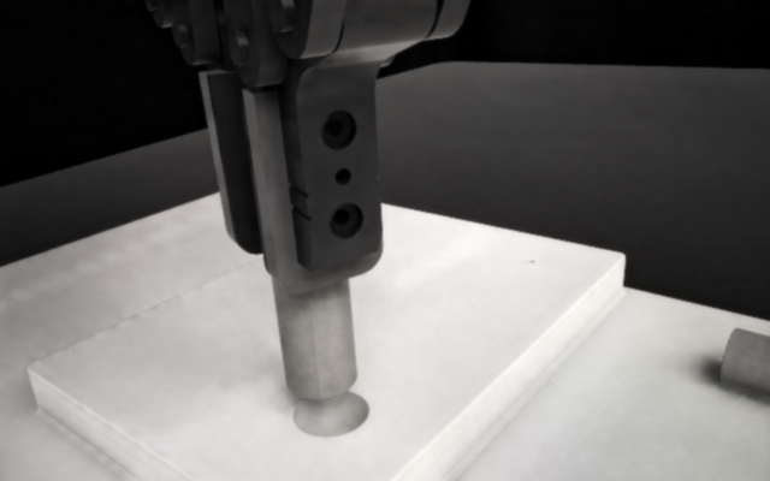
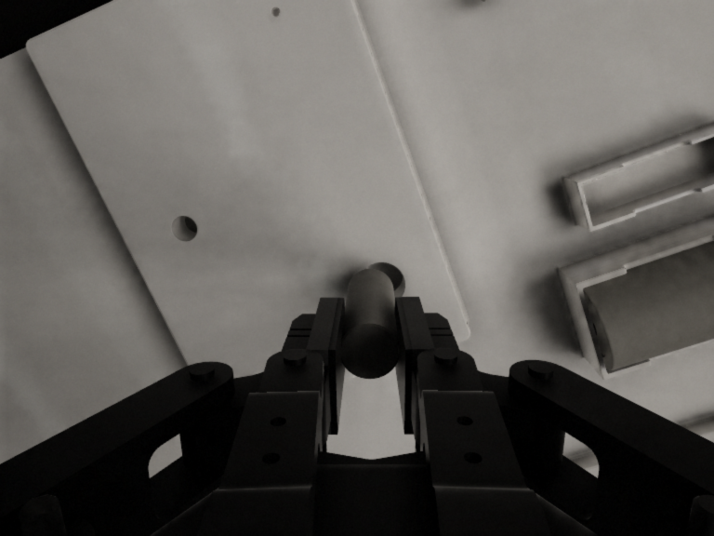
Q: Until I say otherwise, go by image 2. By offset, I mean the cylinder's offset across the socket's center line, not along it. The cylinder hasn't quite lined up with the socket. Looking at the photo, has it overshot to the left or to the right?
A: It has overshot to the left.
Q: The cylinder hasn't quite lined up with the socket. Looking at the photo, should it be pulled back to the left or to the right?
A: It should be pulled back to the right.
